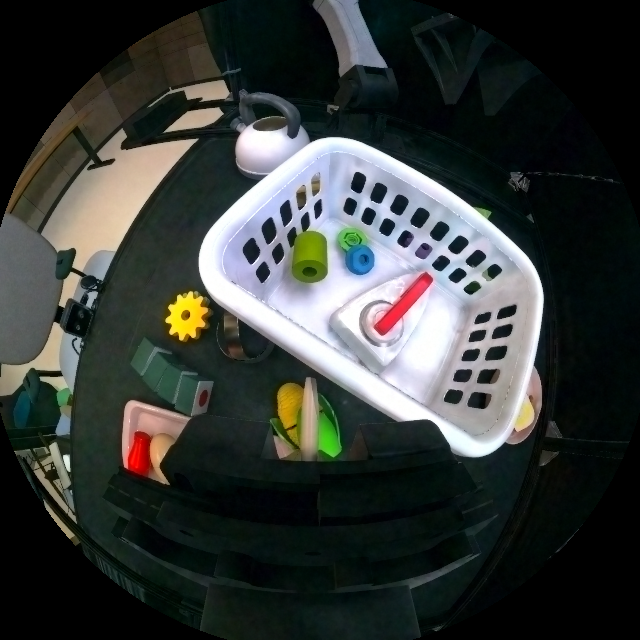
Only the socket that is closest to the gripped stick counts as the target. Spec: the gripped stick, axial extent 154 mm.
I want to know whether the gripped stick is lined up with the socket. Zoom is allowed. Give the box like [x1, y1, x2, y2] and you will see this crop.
[210, 230, 480, 500]
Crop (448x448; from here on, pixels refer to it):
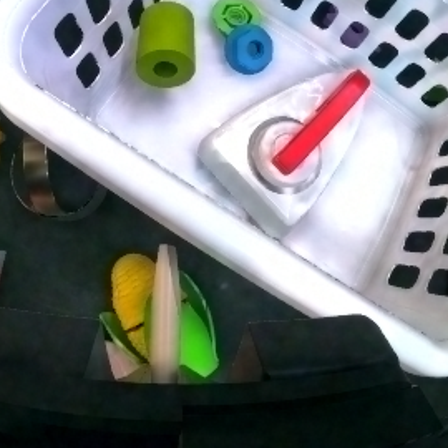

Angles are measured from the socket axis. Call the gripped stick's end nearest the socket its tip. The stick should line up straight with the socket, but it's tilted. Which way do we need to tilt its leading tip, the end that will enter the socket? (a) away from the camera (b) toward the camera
a

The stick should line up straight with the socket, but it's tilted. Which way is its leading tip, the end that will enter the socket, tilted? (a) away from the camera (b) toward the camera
b

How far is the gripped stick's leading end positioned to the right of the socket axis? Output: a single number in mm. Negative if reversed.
3.2

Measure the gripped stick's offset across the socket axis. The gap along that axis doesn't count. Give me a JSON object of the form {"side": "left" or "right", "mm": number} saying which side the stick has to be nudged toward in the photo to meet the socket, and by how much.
{"side": "left", "mm": 3.2}

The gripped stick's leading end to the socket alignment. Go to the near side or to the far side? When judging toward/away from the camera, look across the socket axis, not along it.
far side

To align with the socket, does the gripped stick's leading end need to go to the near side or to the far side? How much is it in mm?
far side, 2.4 mm

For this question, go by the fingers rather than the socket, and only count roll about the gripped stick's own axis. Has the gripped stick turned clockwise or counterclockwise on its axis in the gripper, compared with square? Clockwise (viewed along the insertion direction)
counterclockwise
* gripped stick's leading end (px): [167, 245]
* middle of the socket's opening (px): [165, 69]
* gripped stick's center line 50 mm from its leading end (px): [164, 362]
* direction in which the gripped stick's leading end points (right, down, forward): [0.02, -0.95, 0.31]
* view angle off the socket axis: 49 degrees
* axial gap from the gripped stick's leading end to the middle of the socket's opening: 96.0 mm
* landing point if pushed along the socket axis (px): [171, 66]
